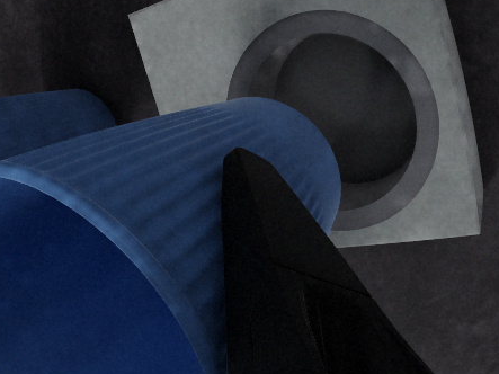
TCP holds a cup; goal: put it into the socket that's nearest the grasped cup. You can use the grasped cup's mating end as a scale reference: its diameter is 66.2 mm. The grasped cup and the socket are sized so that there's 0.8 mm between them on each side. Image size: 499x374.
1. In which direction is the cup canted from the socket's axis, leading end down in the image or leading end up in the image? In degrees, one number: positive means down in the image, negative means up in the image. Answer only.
-2
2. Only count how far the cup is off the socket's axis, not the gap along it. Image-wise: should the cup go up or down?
Up
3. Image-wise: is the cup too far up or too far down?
Too far down
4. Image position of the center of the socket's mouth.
(327, 125)
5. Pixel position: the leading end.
(261, 178)
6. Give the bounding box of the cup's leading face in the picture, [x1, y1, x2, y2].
[189, 96, 341, 253]
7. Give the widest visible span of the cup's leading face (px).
166
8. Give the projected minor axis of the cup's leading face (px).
142
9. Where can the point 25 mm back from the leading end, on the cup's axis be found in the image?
(229, 206)
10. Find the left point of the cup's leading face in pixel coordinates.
(189, 159)
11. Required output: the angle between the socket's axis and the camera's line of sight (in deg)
21
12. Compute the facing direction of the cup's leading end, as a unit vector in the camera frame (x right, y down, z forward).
[0.60, -0.33, 0.72]
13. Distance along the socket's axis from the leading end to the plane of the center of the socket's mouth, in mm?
27.2 mm
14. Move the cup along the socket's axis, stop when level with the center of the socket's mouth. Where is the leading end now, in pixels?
(288, 156)
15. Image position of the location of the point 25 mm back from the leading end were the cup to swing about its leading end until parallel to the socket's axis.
(229, 204)
